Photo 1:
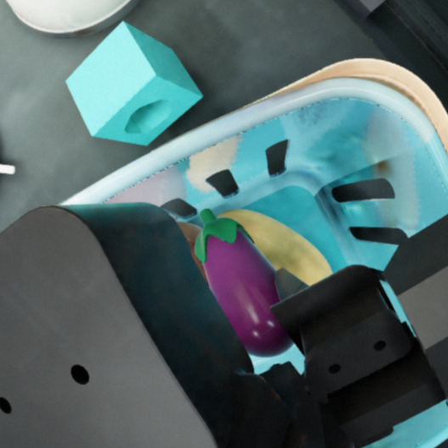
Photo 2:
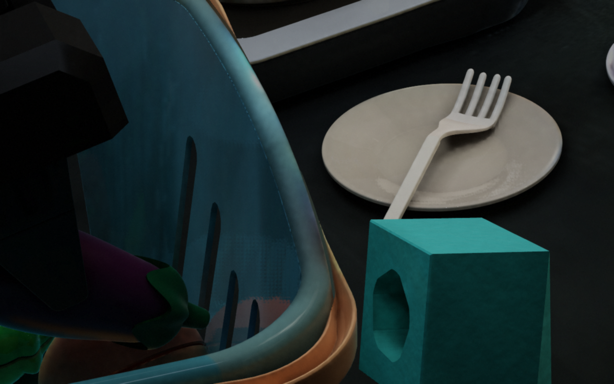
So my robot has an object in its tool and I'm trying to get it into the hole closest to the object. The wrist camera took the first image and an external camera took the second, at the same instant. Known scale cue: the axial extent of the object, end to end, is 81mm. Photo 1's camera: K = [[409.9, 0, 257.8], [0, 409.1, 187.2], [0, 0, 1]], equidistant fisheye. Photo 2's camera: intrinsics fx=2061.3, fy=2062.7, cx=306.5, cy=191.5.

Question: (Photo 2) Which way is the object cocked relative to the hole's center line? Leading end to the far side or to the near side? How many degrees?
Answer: Far side, 8 degrees
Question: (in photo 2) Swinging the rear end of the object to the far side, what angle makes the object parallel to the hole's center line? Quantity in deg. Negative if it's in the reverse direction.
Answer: 8
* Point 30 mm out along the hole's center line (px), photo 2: (303, 318)
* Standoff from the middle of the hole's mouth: 62.3 mm
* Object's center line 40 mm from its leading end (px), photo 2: (91, 289)
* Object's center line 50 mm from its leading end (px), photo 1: (249, 294)
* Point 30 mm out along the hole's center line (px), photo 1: (174, 160)
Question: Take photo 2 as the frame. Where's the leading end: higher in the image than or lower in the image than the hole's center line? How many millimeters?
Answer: Higher, 0.5 mm
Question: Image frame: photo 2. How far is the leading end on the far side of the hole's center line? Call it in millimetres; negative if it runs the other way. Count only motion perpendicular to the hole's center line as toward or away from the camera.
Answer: -0.1
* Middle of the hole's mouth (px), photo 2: (390, 315)
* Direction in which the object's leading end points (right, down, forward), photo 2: [0.85, 0.26, 0.46]
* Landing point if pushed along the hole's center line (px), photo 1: (148, 117)
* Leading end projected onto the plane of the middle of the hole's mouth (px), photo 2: (390, 313)
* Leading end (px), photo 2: (206, 320)
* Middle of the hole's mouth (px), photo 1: (148, 117)
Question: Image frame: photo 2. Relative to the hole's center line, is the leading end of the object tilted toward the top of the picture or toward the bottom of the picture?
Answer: Down
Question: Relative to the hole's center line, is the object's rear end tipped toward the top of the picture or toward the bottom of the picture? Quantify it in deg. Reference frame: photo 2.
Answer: Up, 15 degrees
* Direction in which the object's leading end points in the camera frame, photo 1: [-0.47, -0.74, 0.48]
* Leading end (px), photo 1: (204, 211)
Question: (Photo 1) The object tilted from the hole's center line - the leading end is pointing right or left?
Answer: Right
